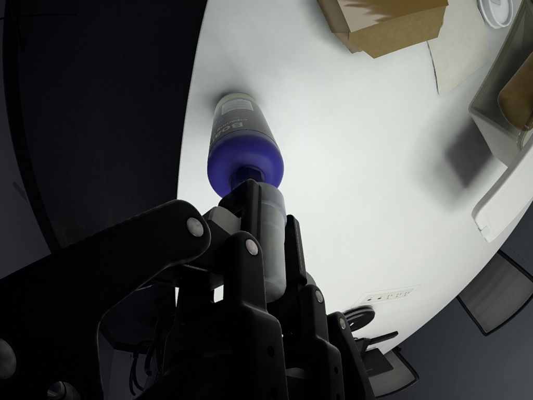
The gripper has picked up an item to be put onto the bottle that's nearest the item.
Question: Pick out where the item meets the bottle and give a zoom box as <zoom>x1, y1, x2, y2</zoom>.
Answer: <zoom>220, 140, 320, 240</zoom>
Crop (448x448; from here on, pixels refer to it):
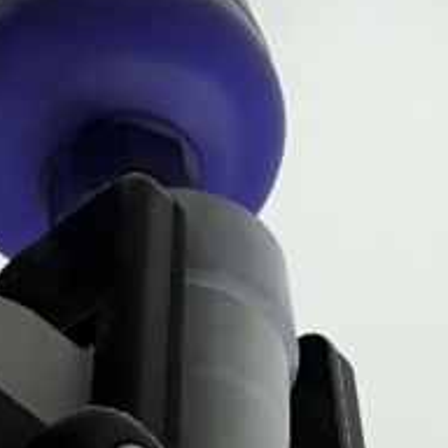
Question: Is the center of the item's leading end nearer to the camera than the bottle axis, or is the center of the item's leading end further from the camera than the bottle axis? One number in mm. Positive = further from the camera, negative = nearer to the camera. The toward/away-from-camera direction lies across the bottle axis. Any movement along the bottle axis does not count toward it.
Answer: -3.5
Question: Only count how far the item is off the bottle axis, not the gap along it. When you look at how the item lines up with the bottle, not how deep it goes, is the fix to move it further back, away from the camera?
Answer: Yes
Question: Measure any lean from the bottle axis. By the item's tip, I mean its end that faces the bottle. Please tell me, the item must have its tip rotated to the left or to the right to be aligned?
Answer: To the left.
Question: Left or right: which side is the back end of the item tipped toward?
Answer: Left
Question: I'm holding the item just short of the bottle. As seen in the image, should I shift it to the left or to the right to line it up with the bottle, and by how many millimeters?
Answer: To the left, 4.2 mm
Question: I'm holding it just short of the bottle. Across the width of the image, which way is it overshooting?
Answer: To the right.
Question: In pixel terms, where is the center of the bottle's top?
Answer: [130, 233]
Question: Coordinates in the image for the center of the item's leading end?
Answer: [175, 281]
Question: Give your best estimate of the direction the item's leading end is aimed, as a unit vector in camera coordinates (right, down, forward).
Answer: [-0.02, -0.59, 0.80]
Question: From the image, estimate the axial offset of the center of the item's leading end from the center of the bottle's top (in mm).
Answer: 15.5
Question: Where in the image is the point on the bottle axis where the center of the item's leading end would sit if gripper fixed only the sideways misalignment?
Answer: [142, 312]
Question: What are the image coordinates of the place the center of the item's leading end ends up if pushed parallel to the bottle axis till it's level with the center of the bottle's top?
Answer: [159, 204]
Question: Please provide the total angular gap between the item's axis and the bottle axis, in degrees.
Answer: 7
